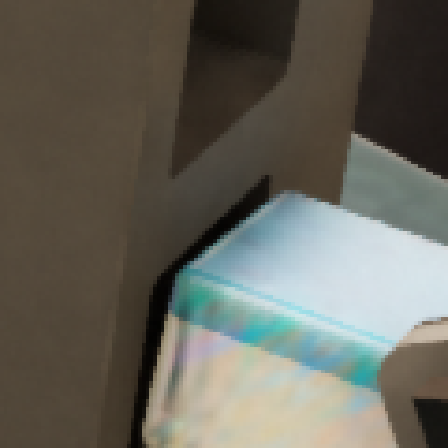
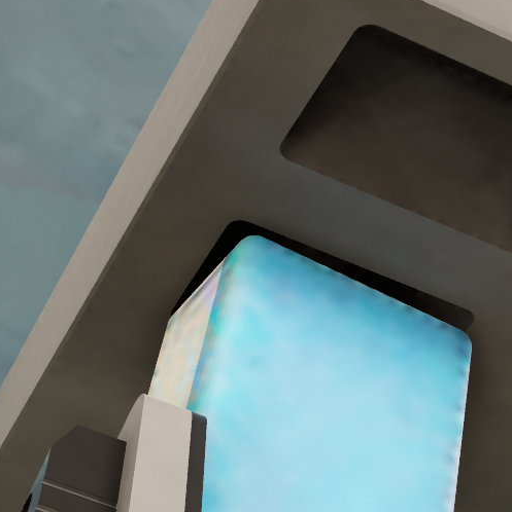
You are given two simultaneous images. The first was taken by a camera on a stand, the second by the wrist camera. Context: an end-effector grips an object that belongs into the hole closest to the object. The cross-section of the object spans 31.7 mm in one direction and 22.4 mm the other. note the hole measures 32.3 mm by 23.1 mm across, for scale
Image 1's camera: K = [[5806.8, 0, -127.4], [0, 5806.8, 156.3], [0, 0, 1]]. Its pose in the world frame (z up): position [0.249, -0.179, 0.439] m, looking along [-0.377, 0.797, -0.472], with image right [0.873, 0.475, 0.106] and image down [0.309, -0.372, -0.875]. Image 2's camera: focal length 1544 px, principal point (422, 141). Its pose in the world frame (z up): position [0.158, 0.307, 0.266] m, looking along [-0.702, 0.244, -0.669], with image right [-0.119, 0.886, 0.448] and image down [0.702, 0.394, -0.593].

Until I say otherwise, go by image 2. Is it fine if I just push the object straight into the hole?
No. Turn the object 5° counterclockwise, as seen from its tail end. Then slide it straight in.
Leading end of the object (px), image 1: (208, 313)
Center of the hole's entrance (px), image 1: (200, 313)
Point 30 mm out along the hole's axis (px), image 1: (446, 398)
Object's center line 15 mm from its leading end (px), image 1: (330, 358)
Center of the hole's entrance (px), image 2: (320, 316)
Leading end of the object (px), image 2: (321, 322)
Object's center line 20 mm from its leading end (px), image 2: (293, 464)
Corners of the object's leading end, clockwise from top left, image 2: (249, 223), (478, 331), (383, 408), (168, 313)
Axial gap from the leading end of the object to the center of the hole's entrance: 1 mm
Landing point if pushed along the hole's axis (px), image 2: (322, 316)
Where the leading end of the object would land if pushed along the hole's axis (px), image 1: (201, 311)
